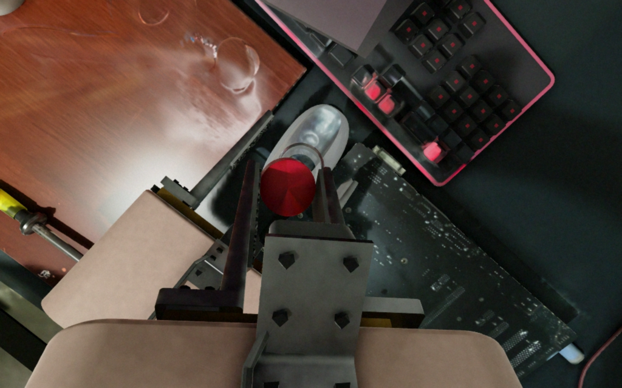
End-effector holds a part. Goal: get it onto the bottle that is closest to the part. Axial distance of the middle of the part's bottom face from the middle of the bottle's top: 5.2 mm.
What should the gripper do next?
Swing the part's tail end 8° left and 4° down in the image, pivoting on its leading end. Move the part 7.1 mm right and 7.1 mm up in the image. Then push it straight on.
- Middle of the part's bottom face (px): x=286, y=184
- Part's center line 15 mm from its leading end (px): x=287, y=187
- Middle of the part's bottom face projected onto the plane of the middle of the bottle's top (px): x=286, y=182
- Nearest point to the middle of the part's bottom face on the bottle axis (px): x=298, y=172
